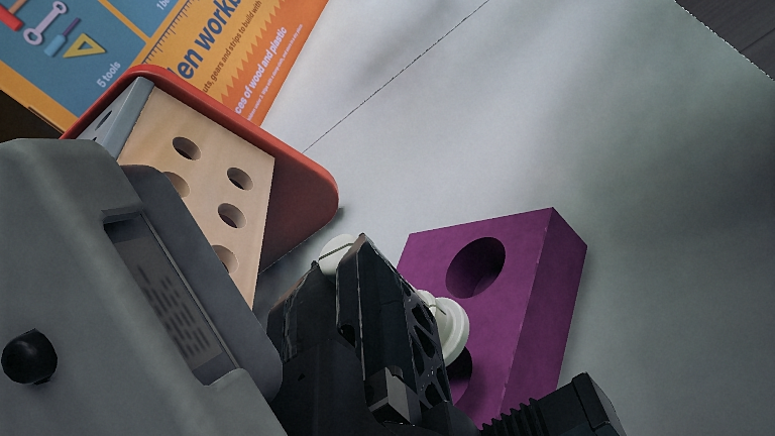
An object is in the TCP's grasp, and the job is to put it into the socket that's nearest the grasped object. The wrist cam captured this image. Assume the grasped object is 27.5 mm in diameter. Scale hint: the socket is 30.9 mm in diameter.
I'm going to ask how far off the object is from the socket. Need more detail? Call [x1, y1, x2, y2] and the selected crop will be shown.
[200, 16, 620, 436]
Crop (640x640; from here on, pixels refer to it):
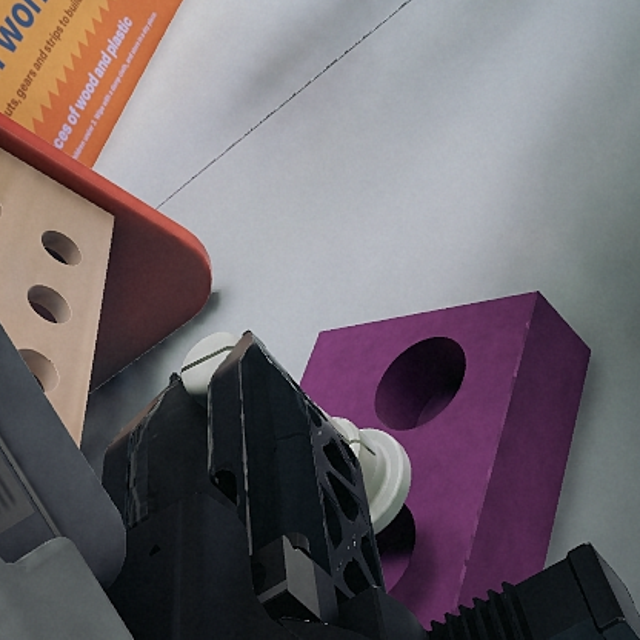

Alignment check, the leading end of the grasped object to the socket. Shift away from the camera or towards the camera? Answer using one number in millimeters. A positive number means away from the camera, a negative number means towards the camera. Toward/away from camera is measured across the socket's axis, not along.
12

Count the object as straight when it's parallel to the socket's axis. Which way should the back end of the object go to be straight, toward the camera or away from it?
Away from the camera, by 6°.

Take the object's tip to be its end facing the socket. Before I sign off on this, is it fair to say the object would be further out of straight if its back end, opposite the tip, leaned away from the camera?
No

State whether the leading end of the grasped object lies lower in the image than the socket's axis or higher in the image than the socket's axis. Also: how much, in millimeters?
11 mm higher
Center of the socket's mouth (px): (365, 550)
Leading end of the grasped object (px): (363, 491)
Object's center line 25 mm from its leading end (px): (301, 439)
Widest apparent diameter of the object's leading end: 118 px
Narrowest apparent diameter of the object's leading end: 85 px
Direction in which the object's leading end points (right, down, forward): [0.59, 0.56, 0.58]
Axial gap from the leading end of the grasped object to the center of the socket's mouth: 22 mm
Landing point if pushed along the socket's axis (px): (418, 534)
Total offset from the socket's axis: 16 mm
